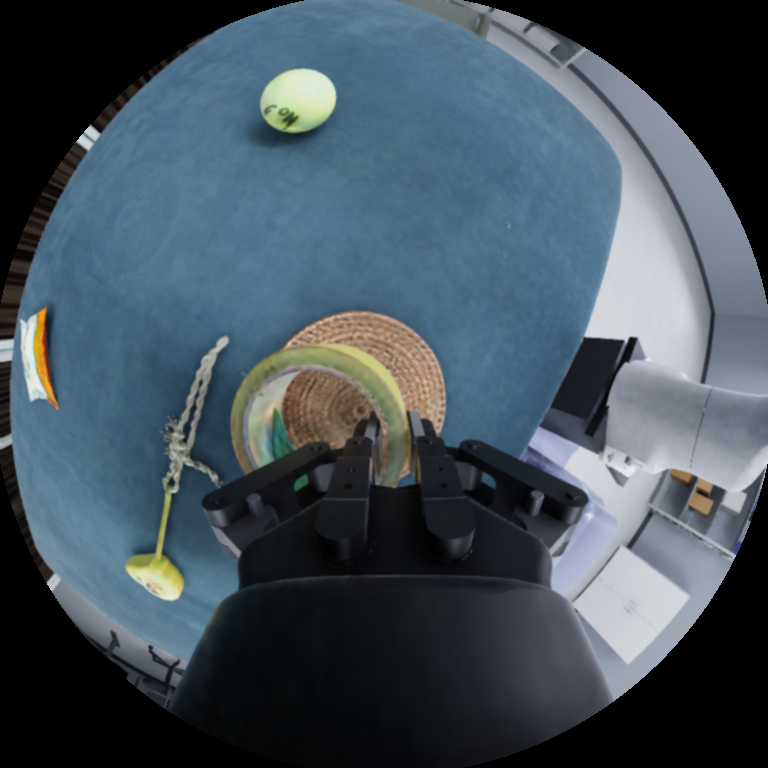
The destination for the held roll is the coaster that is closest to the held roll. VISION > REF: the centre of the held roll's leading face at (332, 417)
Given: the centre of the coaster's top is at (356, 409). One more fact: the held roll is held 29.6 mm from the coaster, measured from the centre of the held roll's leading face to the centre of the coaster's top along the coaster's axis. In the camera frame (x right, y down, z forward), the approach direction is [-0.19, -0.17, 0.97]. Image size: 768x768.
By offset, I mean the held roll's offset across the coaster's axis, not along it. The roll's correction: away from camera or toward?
Away from the camera.

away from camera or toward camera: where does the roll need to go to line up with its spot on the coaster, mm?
away from camera, 5.9 mm

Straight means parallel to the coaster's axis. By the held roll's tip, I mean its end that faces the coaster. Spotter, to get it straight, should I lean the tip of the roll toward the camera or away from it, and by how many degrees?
Toward the camera, 2°

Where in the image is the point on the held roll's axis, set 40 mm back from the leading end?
(316, 437)

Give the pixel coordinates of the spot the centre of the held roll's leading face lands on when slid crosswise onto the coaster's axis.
(360, 420)

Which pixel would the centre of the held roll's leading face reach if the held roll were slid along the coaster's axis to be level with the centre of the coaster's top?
(331, 406)
